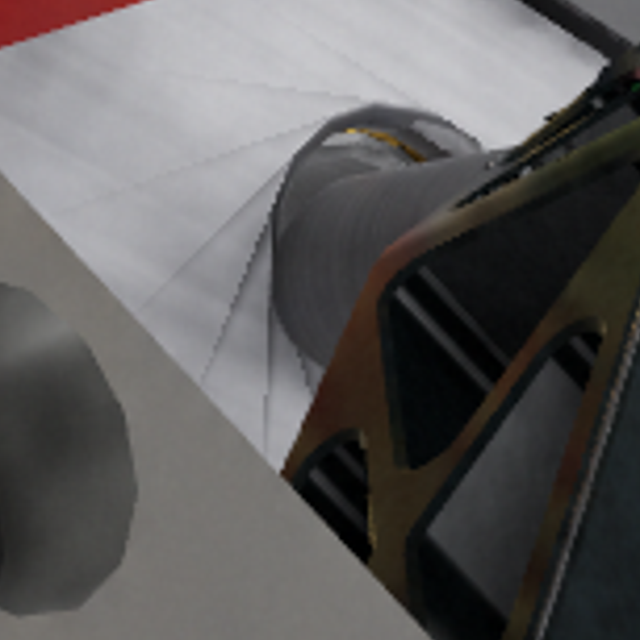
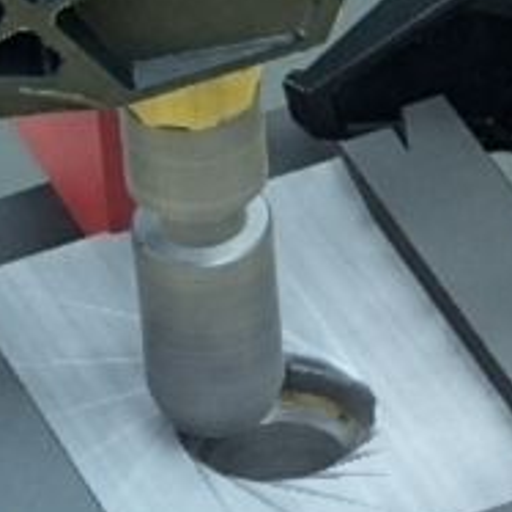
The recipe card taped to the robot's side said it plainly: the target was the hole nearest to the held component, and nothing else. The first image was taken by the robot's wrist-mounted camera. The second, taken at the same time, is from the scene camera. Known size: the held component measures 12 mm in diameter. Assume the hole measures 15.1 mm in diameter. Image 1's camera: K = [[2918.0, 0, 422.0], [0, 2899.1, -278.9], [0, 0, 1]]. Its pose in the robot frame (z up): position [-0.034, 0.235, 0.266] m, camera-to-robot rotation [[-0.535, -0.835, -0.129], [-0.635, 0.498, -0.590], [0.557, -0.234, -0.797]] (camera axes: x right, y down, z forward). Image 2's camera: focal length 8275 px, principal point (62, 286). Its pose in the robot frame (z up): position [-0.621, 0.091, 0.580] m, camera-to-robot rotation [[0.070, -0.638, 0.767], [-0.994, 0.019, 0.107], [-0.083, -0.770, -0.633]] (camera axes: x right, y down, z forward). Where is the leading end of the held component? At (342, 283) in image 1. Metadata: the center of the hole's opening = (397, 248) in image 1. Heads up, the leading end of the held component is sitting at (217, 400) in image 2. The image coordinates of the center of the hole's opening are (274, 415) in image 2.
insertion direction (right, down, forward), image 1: [-0.56, 0.23, 0.80]
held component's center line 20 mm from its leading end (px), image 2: (201, 221)
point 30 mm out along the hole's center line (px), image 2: (250, 141)
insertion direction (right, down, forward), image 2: [0.08, 0.77, 0.63]
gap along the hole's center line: 0.9 mm
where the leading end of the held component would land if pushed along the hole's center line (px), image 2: (218, 408)
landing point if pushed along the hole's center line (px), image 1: (334, 284)

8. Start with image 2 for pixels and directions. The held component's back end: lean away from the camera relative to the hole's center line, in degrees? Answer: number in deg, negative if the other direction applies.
-1

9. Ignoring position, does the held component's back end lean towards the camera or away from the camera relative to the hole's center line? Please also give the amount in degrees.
1° towards

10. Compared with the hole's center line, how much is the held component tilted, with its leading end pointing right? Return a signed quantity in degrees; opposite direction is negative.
0

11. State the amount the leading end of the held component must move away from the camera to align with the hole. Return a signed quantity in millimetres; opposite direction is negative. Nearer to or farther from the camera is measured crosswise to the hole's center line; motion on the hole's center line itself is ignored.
-1.6

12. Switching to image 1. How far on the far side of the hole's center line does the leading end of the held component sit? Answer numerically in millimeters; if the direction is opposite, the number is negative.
-4.7

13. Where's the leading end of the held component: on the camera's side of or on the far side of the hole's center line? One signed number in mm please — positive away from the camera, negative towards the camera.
-4.7
